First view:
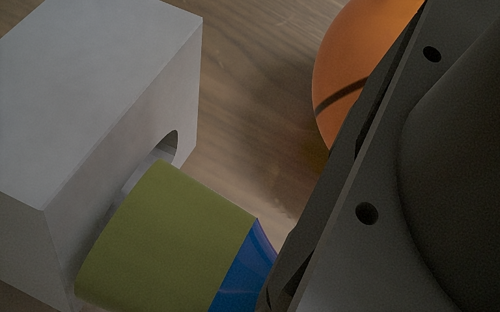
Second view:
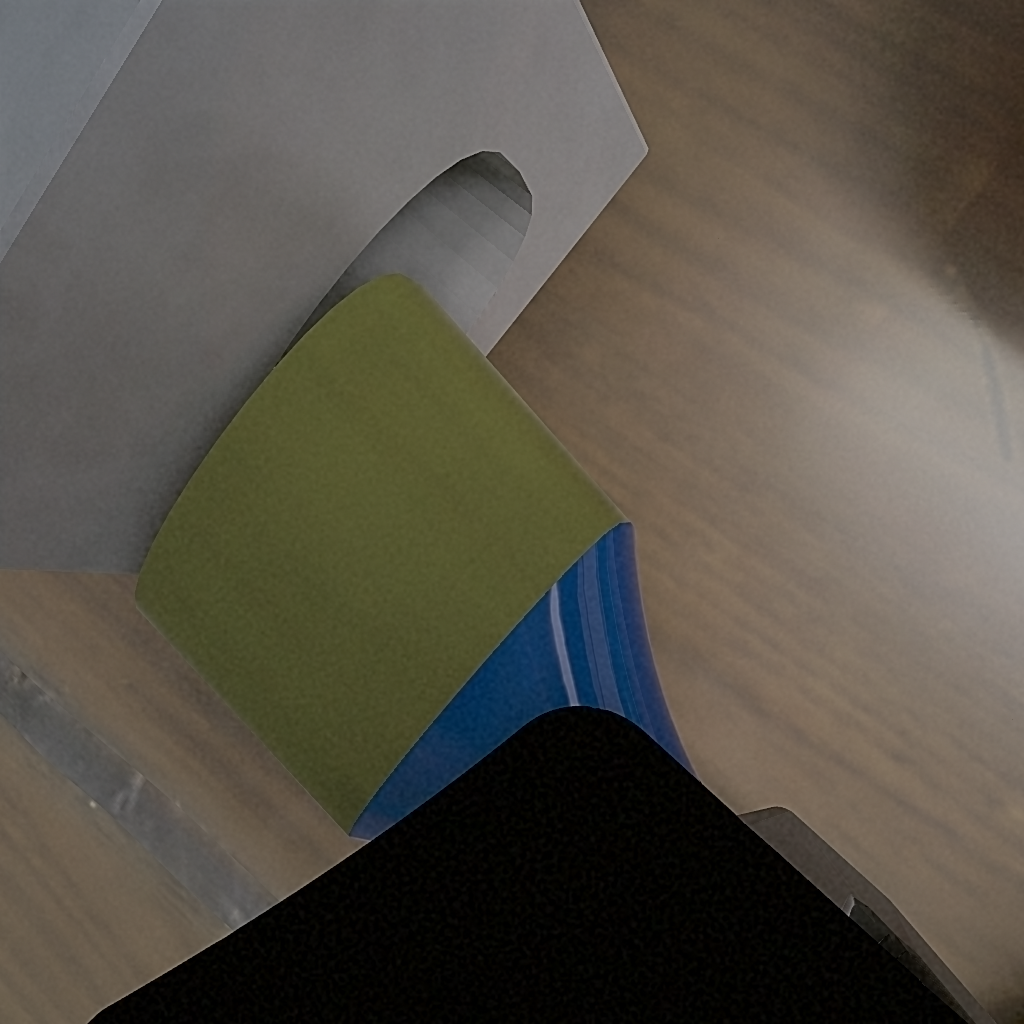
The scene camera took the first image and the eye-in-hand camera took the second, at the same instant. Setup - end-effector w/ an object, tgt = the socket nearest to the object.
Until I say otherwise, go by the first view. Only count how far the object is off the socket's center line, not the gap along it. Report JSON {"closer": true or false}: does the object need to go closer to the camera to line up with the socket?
{"closer": false}

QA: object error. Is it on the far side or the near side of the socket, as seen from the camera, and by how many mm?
Near side, 14.1 mm

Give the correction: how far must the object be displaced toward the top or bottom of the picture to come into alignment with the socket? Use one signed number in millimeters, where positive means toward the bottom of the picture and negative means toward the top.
-12.5 mm

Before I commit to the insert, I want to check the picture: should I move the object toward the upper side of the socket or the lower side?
Move it toward the upper side in the picture.

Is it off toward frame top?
No

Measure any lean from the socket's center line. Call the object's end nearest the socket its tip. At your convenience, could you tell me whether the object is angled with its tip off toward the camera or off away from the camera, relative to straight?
Toward

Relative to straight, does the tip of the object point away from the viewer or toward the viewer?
toward
